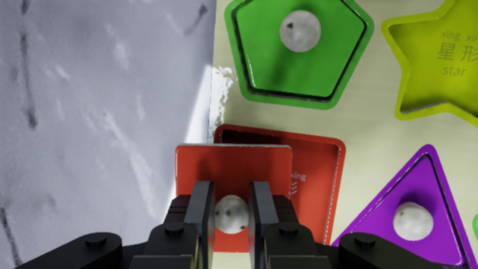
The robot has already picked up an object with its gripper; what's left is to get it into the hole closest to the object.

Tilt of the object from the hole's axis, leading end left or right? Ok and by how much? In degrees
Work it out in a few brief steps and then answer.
Leading end at [233, 197]
10 mm back along its center line: [232, 208]
If it were straight, that would be at [228, 210]
The difference has a component of 4.2 px right
At about 2.86 px/mm, that's 4.2 / 2.86 = 1.5 mm
Its tail end leans asin(1.5 / 10) = 9° that way, so its leading end points left
Answer: Left, 9°

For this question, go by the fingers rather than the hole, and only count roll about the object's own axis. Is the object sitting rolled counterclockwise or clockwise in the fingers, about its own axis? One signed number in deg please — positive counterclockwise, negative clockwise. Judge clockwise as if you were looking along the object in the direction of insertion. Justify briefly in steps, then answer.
Across its leading end, its midline runs from [176, 196] to [289, 198]
Square in the fingers, that would run from [176, 197] to [289, 197]
So it's rolled about 1° clockwise
Answer: -1

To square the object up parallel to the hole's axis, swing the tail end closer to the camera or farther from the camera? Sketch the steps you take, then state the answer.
Leading end at [233, 197]
10 mm back along its center line: [232, 208]
If it were straight, that would be at [228, 210]
The difference has a component of 2.5 px closer to the camera
At about 2.54 px/mm, that's 2.5 / 2.54 = 1.0 mm
Its tail end leans asin(1.0 / 10) = 6° that way, so its leading end points farther from the camera
Answer: Farther

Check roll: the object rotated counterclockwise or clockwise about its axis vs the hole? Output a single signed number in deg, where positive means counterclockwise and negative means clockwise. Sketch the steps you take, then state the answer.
Across its leading end, its midline runs from [176, 196] to [289, 198]
Matched to the hole, that would run from [176, 192] to [288, 202]
So it's rolled about 4° counterclockwise
Answer: 4

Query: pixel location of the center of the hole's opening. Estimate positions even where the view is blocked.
[272, 191]

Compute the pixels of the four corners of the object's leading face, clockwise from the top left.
[175, 142], [291, 144], [286, 249], [177, 247]

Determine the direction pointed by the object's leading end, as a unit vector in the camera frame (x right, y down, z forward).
[0.00, -0.25, 0.97]

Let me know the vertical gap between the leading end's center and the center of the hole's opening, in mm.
8.0 mm

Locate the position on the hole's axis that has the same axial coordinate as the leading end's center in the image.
[270, 200]

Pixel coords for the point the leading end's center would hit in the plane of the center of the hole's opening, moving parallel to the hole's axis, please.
[236, 188]
